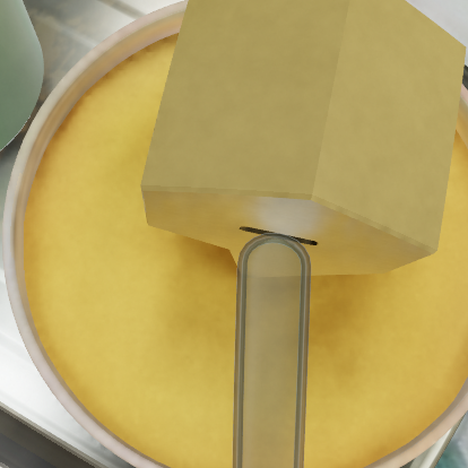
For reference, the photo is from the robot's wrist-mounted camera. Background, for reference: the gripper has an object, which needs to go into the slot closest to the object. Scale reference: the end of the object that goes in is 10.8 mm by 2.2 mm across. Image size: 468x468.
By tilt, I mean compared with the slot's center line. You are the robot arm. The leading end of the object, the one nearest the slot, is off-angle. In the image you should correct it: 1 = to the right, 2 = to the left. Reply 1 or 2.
1
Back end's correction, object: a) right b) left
b
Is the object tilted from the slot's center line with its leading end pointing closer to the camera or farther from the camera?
Farther
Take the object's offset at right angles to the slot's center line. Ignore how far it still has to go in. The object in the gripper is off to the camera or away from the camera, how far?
To the camera, 2.5 mm.
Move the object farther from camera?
Yes
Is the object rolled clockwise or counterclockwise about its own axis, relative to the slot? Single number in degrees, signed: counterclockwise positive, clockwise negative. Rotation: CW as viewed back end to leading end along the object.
1
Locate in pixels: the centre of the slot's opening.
(279, 235)
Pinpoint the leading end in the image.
(275, 233)
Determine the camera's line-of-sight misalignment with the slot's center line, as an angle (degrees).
78°
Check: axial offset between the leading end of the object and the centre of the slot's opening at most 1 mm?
Yes
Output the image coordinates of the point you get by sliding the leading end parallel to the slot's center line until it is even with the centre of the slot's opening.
(275, 231)
